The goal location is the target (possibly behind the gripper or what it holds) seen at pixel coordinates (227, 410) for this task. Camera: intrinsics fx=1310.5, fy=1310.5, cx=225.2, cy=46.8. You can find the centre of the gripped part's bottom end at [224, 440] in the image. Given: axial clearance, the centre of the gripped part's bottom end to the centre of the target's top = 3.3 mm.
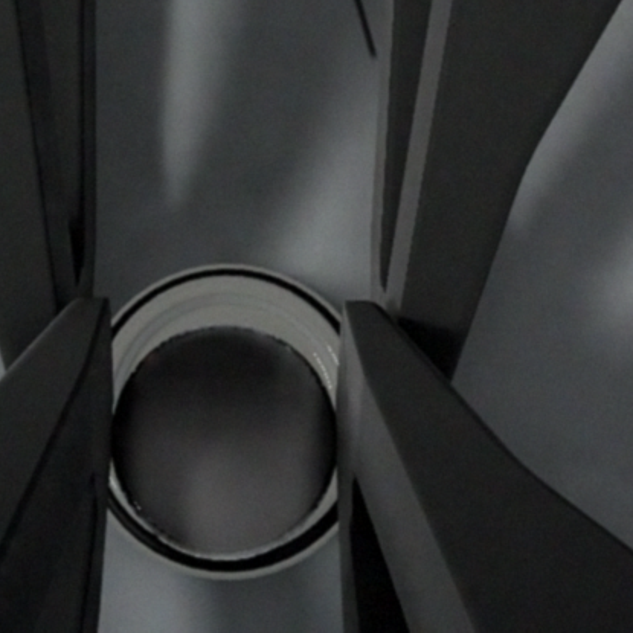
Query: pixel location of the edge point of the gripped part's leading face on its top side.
[224, 328]
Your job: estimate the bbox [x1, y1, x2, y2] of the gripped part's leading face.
[112, 329, 335, 560]
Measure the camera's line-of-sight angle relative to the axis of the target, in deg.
3.8°
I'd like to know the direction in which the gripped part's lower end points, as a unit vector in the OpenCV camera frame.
[-0.01, 0.41, 0.91]
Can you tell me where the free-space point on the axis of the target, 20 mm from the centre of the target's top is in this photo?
[225, 393]
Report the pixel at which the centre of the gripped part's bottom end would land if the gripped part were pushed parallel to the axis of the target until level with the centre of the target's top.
[224, 442]
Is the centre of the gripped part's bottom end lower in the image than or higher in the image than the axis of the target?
lower
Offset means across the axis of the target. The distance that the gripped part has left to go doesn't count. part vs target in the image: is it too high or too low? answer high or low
low
